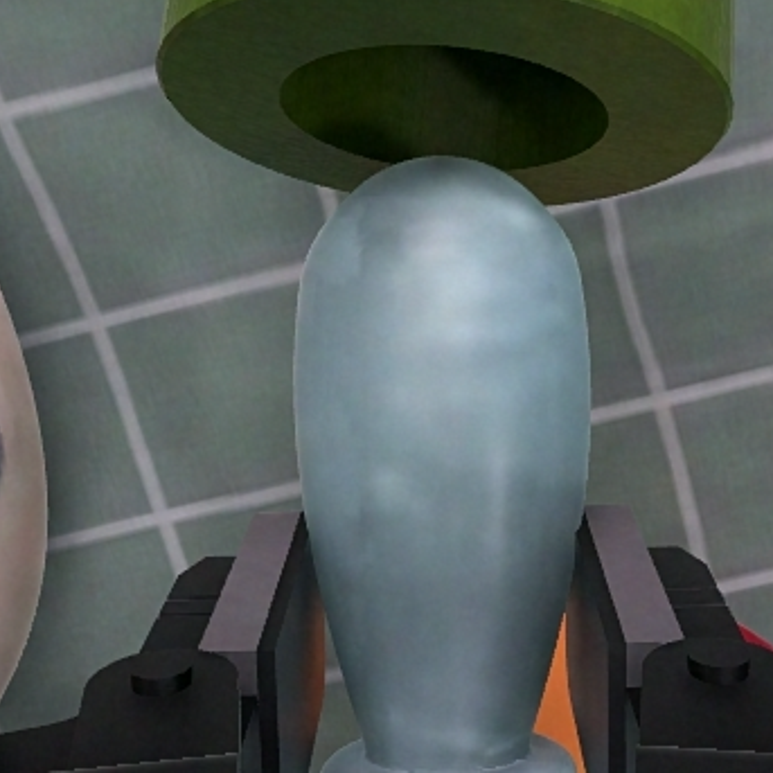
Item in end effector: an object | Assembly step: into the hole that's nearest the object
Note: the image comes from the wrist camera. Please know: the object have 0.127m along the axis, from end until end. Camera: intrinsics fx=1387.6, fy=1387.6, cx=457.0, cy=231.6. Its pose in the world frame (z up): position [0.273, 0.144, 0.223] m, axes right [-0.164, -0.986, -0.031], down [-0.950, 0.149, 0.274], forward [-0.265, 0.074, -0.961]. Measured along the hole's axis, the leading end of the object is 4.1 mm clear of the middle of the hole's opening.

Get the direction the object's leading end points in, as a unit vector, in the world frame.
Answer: [0.92, -0.13, -0.37]
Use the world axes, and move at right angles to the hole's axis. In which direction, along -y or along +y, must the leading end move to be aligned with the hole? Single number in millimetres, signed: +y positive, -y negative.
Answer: -0.4
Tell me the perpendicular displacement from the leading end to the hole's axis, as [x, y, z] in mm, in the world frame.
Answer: [1.2, -0.4, 1.8]
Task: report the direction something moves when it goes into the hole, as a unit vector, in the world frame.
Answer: [0.81, -0.19, -0.56]
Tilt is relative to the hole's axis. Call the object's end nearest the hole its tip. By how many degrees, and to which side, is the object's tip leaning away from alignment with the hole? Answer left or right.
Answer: 6 degrees, left
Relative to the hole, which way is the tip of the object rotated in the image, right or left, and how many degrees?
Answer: Left, 6 degrees
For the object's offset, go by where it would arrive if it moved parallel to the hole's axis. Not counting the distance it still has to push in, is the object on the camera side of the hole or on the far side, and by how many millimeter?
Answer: On the far side, 2.2 mm.
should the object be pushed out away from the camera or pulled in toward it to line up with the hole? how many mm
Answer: pulled in toward the camera, 2.2 mm
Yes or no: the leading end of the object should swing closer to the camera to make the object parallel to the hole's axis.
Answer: No
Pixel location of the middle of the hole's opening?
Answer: [443, 114]
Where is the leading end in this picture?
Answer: [439, 157]
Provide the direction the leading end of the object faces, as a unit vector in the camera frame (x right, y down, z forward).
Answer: [-0.02, -0.99, 0.10]
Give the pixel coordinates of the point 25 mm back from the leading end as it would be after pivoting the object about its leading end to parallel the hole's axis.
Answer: [420, 382]
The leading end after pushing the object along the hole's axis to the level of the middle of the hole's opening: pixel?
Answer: [442, 122]
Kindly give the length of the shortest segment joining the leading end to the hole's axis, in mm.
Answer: 2.2
